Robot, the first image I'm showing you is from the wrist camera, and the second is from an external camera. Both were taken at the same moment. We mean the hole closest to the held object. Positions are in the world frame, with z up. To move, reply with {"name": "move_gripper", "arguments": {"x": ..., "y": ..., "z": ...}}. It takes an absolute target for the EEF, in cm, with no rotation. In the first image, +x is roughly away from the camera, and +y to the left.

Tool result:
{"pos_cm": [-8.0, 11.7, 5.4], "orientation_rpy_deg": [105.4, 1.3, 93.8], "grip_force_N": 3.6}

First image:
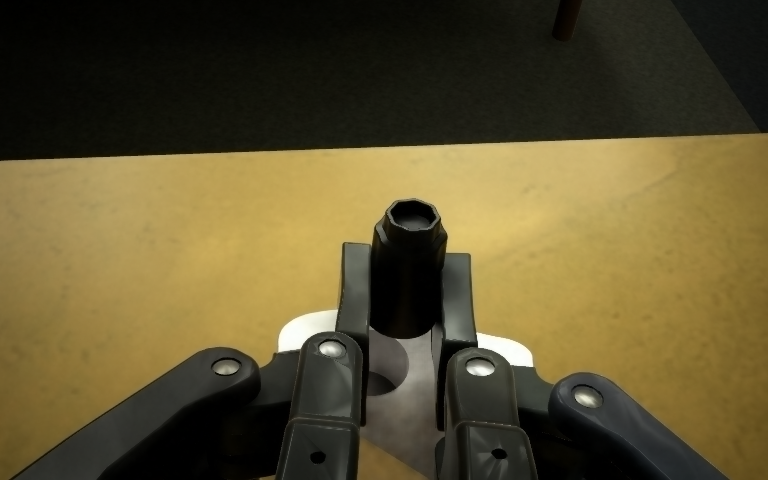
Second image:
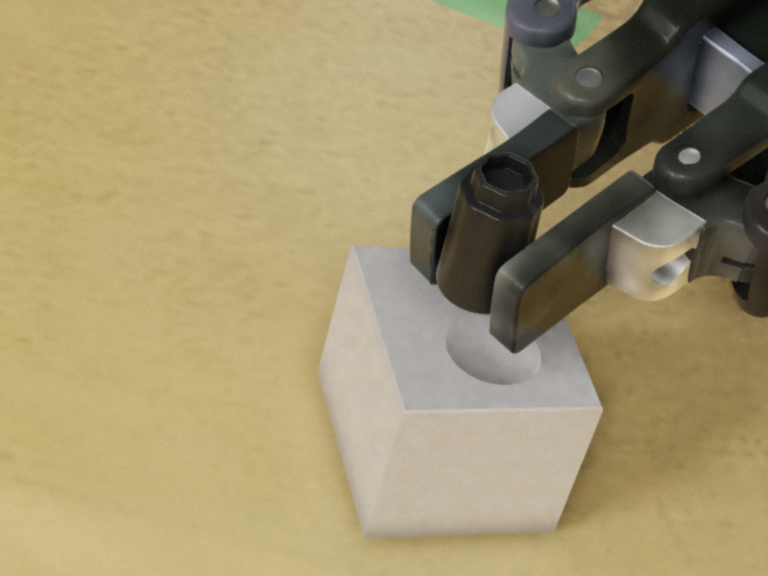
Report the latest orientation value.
[105.4, 1.3, 93.8]
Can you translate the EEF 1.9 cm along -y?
{"name": "move_gripper", "arguments": {"x": -8.0, "y": 9.8, "z": 5.4}}
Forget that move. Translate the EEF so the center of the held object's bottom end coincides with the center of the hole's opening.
{"name": "move_gripper", "arguments": {"x": -8.4, "y": 12.3, "z": 3.9}}
